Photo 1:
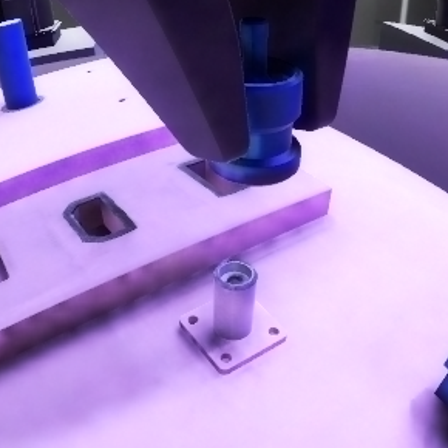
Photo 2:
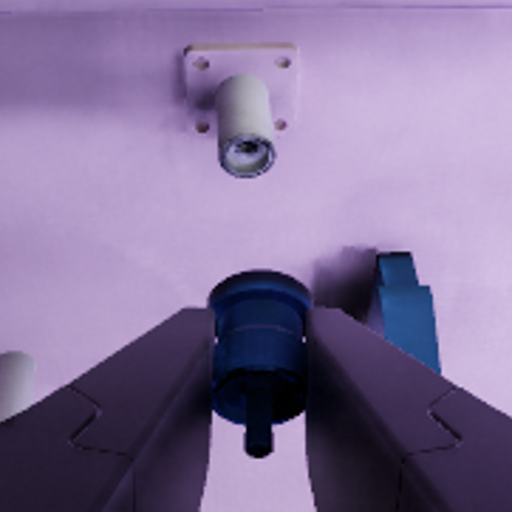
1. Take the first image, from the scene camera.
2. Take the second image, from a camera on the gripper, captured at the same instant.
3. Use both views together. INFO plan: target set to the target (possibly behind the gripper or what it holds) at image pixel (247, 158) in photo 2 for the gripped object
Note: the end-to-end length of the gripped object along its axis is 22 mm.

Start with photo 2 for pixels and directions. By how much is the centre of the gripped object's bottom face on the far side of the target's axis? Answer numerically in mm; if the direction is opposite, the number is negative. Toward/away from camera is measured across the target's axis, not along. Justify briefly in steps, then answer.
Photo 2: leading end at [260, 301], target at [247, 158]
Photo 1: leading end at [254, 161], target at [235, 273]
Let g be the gap along the axis, d the offset away from photo 2's camera, and s the offset to the right in photo 2
s ≈ 0.0 mm
In photo 2 it looks 18.7 mm out along the axis: 0.66 g + 0.76 d = 18.7
In photo 1 it looks 16.9 mm out along the axis: 0.74 g - 0.49 d + 0.46 s = 16.9
Solving: g = 24.8 mm, d = 3.0 mm
Answer: +3.0
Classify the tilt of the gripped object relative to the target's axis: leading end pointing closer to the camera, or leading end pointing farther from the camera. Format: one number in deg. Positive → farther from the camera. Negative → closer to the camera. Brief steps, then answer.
If it were straight, the gripped object would be seen about 48° from end-on
It's seen about 51° from end-on
Its tail end leans 51 - 48 = 3° farther from the camera, so its leading end points closer to the camera
Answer: -3
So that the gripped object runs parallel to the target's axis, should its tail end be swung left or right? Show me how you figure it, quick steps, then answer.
Leading end at [260, 301]
20 mm back along its center line: [259, 437]
If it were straight, that would be at [272, 431]
The difference has a component of 13.7 px left
At about 8.63 px/mm, that's 13.7 / 8.63 = 1.6 mm
Its tail end leans asin(1.6 / 20) = 5° that way, so its leading end points right
Answer: Right
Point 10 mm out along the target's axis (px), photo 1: [237, 230]
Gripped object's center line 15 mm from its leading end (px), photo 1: [254, 68]
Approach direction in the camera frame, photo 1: [0.06, 0.68, 0.73]
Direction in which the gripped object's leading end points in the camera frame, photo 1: [0.10, 0.61, 0.79]
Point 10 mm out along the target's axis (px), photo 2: [251, 205]
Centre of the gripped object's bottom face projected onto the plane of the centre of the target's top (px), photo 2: [248, 174]
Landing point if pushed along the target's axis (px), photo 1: [247, 282]
